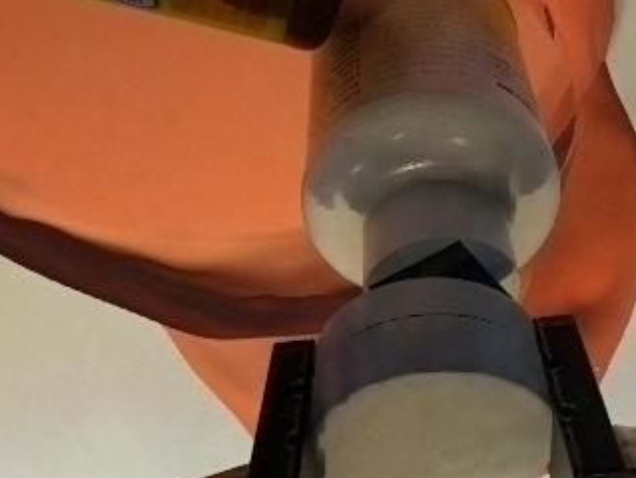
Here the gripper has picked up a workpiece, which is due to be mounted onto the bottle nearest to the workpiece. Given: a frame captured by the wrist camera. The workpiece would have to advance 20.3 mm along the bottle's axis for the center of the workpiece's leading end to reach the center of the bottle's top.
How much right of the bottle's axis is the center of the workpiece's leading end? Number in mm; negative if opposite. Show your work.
Leading end at (427, 355), bottle at (442, 293)
Gap along the axis ≈ 20.3 mm
Pushed straight on, it lands at (419, 269)
Its miss has a component of 19.7 px left
Scale that way ≈ 5.16 px/mm
Offset = 19.7 / 5.16 = 3.8 mm
So: -3.8
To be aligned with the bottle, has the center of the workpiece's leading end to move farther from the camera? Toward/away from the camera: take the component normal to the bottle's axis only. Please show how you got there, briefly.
Leading end at (427, 355), bottle at (442, 293)
Gap along the axis ≈ 20.3 mm
Pushed straight on, it lands at (419, 269)
Its miss has a component of 26.2 px closer to the camera
Scale that way ≈ 3.45 px/mm
Offset = 26.2 / 3.45 = 7.6 mm
So: Yes
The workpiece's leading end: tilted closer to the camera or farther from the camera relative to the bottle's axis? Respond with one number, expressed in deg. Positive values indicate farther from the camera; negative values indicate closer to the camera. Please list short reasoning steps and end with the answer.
If it were straight, the workpiece would be seen about 53° from end-on
It's seen about 51° from end-on
Its back end leans 53 - 51 = 2° closer to the camera, so its leading end points farther from the camera
So: 2
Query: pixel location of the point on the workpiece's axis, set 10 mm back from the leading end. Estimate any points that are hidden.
(431, 402)
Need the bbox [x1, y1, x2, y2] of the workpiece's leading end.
[316, 277, 537, 419]
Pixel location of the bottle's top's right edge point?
(521, 285)
